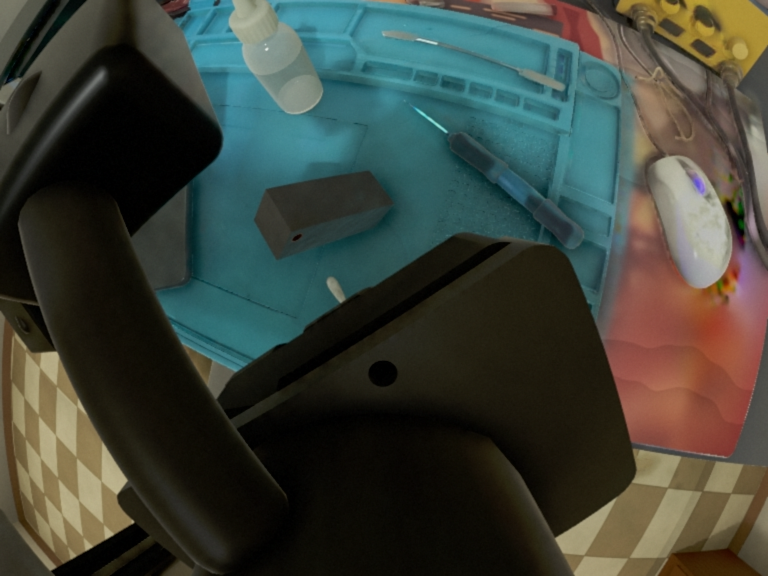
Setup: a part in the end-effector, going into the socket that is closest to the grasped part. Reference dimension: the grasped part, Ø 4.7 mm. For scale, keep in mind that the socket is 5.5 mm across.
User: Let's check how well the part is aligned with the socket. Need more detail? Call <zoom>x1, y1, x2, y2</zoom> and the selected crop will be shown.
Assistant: <zoom>270, 210, 390, 330</zoom>
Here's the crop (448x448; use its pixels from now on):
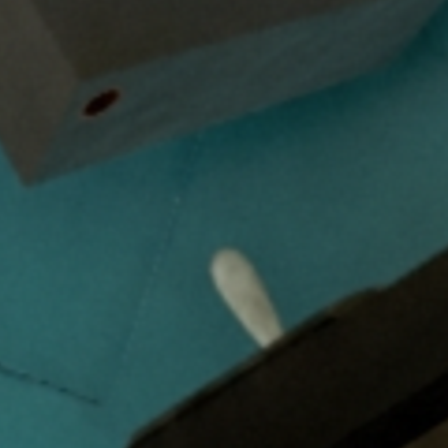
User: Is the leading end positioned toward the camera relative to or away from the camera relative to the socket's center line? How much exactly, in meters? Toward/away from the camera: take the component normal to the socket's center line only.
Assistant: Away, 0.0016 m
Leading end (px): (219, 251)
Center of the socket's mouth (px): (101, 102)
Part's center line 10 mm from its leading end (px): (261, 321)
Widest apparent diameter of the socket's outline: 45 px
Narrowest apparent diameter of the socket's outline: 17 px
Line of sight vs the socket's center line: 67°
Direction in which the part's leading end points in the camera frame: [-0.53, -0.84, 0.15]
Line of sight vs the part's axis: 75°
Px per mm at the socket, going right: 8.0
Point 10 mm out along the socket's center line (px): (140, 166)
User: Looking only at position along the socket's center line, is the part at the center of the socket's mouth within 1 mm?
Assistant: No
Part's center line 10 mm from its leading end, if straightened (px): (263, 319)
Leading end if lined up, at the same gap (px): (199, 260)
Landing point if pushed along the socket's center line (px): (121, 96)
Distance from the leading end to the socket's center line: 0.0031 m
